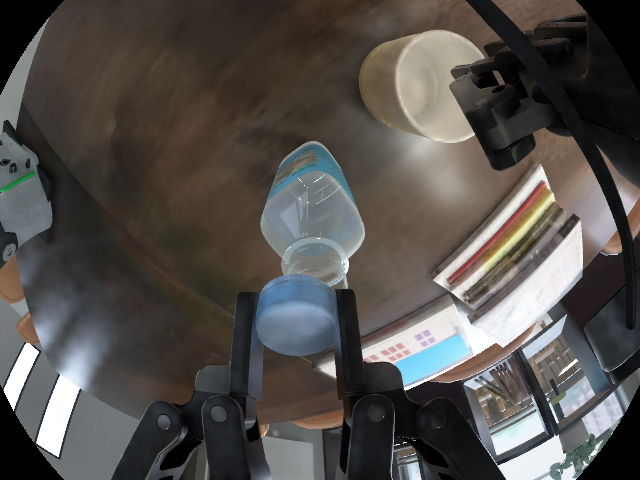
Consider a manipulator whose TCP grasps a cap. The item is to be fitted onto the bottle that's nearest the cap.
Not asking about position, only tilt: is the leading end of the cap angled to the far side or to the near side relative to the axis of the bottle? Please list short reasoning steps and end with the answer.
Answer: If it were straight, the cap would be seen about 50° from end-on
It's seen about 44° from end-on
Its tail end leans 50 - 44 = 6° to the near side, so its leading end points to the far side
Final answer: Far side
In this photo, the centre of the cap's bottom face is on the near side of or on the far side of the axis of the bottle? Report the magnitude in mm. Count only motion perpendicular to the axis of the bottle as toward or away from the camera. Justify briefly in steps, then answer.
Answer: Leading end at (297, 303), bottle at (316, 290)
Gap along the axis ≈ 7.9 mm
Pushed straight on, it lands at (297, 289)
Its miss has a component of 0.9 px to the near side
Scale that way ≈ 1.62 px/mm
Offset = 0.9 / 1.62 = 0.6 mm
Final answer: 0.6 mm to the near side
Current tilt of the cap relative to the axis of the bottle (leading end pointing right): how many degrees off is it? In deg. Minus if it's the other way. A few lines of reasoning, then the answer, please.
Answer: Leading end at (297, 303)
10 mm back along its center line: (296, 322)
If it were straight, that would be at (296, 324)
The difference has a component of 0.1 px left
At about 2.7 px/mm, that's 0.1 / 2.7 = 0.0 mm
Its tail end leans asin(0.0 / 10) = 0° that way
Final answer: 0
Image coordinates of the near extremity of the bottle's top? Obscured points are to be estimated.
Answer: (317, 266)
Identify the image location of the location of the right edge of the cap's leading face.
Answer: (336, 303)
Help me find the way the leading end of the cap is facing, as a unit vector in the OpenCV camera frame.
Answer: [-0.05, -0.48, 0.88]
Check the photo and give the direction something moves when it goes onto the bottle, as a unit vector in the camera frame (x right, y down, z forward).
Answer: [-0.05, -0.57, 0.82]
